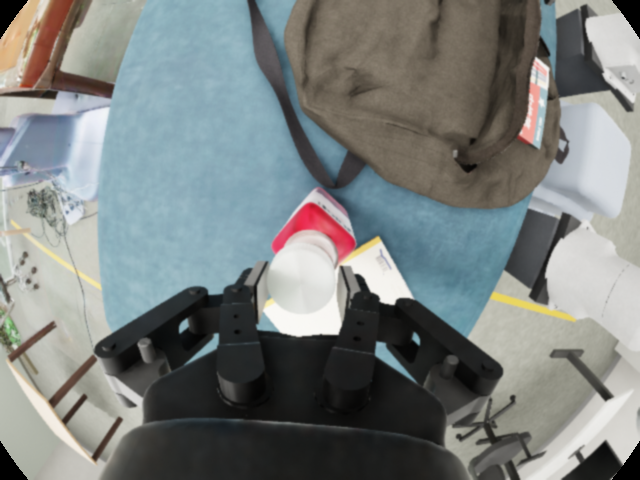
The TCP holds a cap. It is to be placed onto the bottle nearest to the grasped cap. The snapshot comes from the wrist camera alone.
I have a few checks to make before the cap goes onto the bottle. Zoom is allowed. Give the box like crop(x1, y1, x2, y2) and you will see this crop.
crop(260, 230, 380, 350)
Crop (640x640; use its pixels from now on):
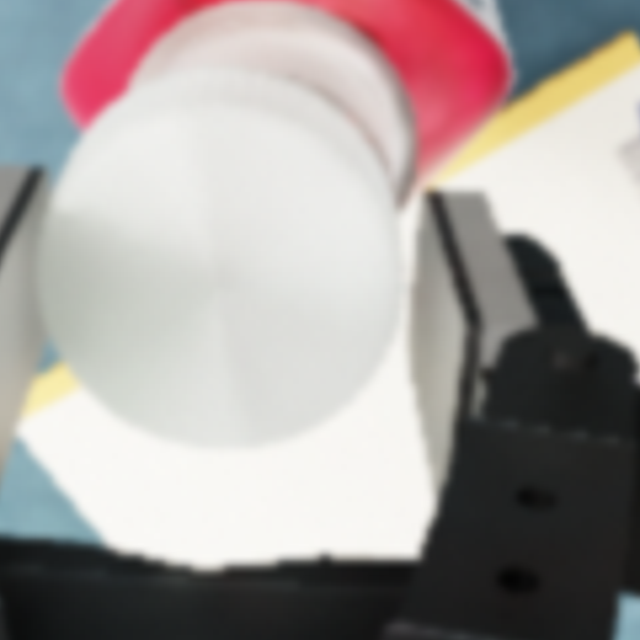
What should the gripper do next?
Tilt the cap's rear end 2° left and 6° to the far side, pivoting on its leading end. Move the cap 2.6 mm right and 2.4 mm to the near side. Then push it straight on.
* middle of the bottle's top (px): (255, 204)
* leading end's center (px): (226, 232)
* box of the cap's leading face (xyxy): [57, 64, 396, 388]
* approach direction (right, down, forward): [0.04, -0.29, 0.96]
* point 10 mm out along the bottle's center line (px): (248, 238)
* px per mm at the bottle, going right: 8.2
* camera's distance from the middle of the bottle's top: 16.9 cm
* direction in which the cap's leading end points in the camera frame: [-0.03, -0.20, 0.98]
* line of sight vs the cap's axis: 19°
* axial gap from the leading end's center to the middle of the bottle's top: 4.8 mm
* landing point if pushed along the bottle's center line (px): (230, 216)
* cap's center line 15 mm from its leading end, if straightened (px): (213, 289)
